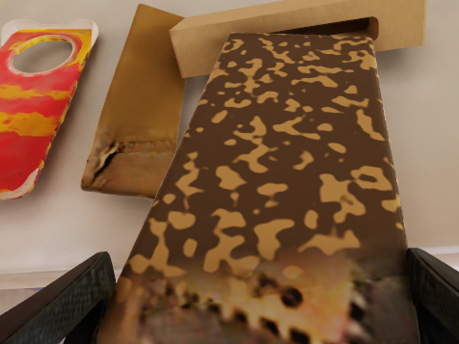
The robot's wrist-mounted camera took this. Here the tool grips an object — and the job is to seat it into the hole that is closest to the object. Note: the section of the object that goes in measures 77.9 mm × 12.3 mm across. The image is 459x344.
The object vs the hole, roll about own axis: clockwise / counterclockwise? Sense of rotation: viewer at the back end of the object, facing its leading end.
Clockwise
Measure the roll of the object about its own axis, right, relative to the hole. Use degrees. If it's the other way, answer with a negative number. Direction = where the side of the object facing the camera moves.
9
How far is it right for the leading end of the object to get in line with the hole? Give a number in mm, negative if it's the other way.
3.7
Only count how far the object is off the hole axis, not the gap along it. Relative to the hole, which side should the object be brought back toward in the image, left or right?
Right
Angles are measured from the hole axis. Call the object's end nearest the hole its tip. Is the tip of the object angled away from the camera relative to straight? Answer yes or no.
no
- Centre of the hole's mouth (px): (304, 39)
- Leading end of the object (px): (297, 41)
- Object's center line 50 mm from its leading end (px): (288, 98)
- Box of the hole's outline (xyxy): [233, 15, 378, 60]
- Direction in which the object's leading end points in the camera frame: [0.22, -0.66, 0.72]
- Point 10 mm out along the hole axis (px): (304, 44)
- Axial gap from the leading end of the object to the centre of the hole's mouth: 5.0 mm
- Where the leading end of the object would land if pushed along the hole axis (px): (297, 39)
